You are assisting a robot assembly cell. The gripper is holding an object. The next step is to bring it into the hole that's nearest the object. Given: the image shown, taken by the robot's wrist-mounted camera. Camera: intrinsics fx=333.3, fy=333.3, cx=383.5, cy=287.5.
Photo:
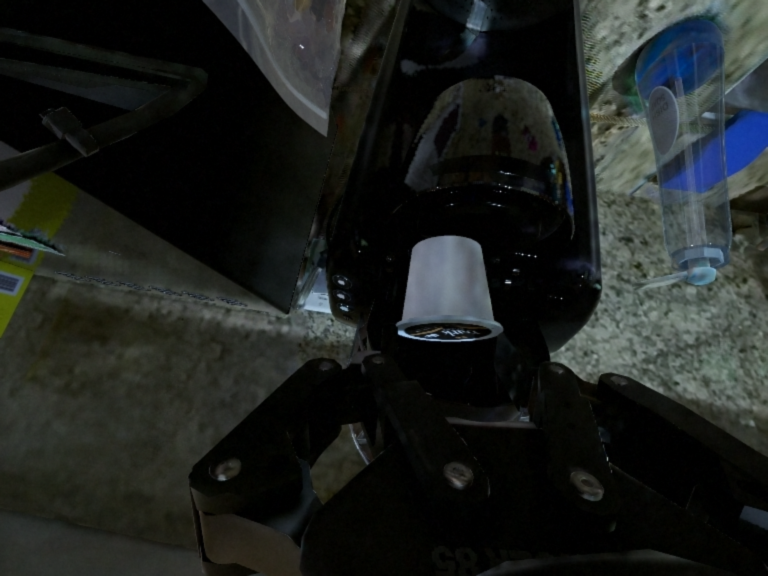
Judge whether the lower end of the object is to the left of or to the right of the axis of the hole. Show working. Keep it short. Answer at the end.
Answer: Leading end at (446, 251), hole at (475, 235)
Gap along the axis ≈ 12.6 mm
Pushed straight in, it lands at (448, 230)
Its miss has a component of 27.0 px to the left
Scale that way ≈ 1.9 px/mm
Offset = 27.0 / 1.9 = 14.2 mm
So: left
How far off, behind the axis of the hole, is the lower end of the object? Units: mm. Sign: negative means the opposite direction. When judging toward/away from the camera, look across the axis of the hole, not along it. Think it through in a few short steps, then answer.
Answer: Leading end at (446, 251), hole at (475, 235)
Gap along the axis ≈ 12.6 mm
Pushed straight in, it lands at (448, 230)
Its miss has a component of 3.2 px toward the viewer
Scale that way ≈ 0.86 px/mm
Offset = 3.2 / 0.86 = 3.7 mm
So: -3.7
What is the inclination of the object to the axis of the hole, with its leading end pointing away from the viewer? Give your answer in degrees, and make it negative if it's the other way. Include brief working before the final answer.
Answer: Leading end at (446, 251)
30 mm back along its center line: (446, 306)
If it were straight, that would be at (439, 306)
The difference has a component of 0.3 px toward the viewer
At about 0.51 px/mm, that's 0.3 / 0.51 = 0.6 mm
Its rear end leans asin(0.6 / 30) = 1° that way, so its leading end points away from the viewer
So: +1
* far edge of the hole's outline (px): (471, 252)
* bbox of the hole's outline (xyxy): [432, 213, 521, 253]
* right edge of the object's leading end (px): (481, 250)
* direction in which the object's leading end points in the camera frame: [0.05, -0.95, 0.32]
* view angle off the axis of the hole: 63 degrees
